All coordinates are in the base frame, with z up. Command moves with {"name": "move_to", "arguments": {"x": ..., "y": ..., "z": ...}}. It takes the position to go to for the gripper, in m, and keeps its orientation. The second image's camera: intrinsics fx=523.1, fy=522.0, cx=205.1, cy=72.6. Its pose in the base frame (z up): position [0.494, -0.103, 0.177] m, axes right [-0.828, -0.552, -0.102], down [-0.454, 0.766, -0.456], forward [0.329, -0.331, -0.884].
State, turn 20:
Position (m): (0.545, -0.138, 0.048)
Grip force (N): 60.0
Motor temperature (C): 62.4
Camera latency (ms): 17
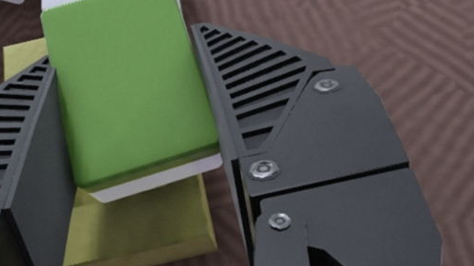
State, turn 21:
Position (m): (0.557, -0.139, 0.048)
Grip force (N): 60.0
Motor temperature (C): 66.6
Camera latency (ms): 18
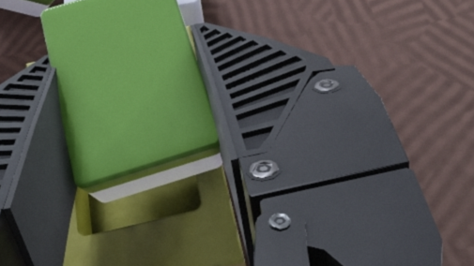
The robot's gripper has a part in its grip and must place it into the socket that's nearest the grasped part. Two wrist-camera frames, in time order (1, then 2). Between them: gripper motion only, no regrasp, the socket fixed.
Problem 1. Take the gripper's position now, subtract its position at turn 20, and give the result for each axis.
(0.012, -0.001, 0.000)

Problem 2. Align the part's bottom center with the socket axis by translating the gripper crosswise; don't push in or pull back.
{"name": "move_to", "arguments": {"x": 0.559, "y": -0.130, "z": 0.048}}

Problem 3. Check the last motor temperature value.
66.6 C
